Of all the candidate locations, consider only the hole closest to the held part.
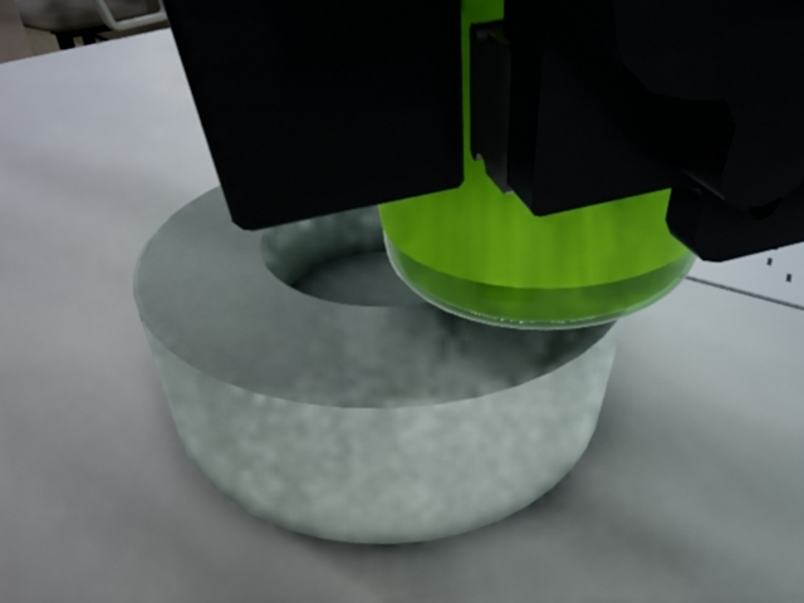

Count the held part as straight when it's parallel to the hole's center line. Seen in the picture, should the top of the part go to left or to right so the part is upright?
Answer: right

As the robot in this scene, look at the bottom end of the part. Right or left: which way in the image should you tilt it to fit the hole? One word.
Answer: left

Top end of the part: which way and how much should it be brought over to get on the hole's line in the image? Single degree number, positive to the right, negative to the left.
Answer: 5°

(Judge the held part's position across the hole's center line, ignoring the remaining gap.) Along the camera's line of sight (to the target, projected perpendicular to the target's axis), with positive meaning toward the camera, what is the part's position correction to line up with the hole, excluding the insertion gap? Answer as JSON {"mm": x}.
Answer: {"mm": -24.2}

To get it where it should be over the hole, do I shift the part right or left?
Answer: left

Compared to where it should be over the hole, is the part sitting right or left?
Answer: right
